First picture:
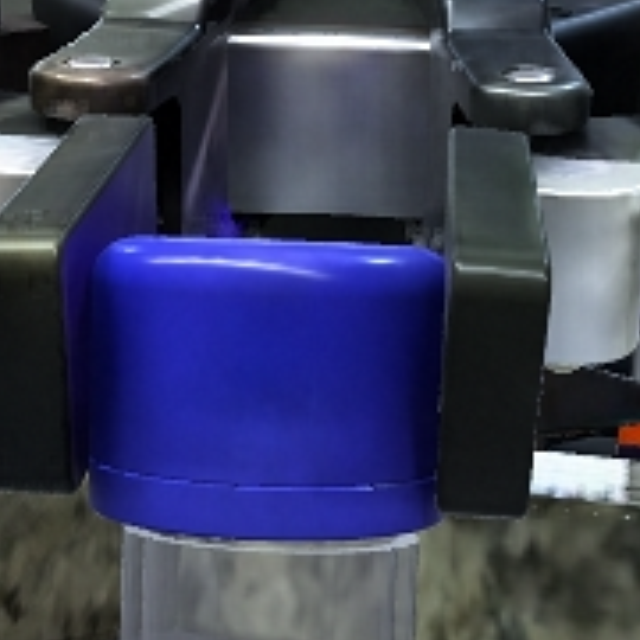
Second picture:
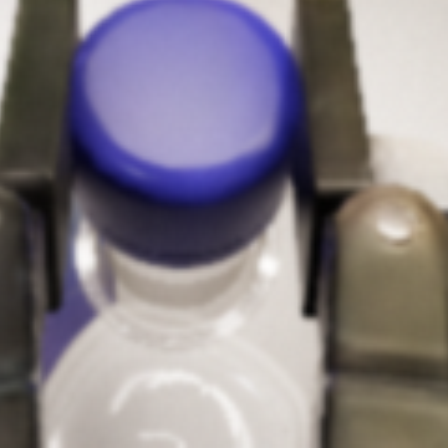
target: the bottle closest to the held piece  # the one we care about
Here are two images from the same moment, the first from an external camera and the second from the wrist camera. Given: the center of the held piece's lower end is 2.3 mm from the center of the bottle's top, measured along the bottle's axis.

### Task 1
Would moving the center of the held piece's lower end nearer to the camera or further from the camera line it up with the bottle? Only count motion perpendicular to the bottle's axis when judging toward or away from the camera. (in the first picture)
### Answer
further

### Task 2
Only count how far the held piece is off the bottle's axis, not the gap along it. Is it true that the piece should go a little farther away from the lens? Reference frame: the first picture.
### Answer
Yes

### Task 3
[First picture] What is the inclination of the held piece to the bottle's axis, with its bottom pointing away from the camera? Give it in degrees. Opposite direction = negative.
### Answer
3

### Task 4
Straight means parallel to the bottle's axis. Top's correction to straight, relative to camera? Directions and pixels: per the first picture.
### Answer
3° away from the camera.

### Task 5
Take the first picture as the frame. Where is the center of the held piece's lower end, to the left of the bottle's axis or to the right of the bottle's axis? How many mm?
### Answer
0.4 mm left
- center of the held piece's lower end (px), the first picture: [268, 508]
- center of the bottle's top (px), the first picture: [271, 531]
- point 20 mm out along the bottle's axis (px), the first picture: [283, 297]
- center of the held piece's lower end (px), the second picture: [181, 162]
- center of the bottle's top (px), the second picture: [180, 190]
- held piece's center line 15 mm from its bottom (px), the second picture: [183, 109]
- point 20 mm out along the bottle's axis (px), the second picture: [181, 127]
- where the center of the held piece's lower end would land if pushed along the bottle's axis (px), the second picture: [181, 169]
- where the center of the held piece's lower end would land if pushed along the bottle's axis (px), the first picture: [267, 535]
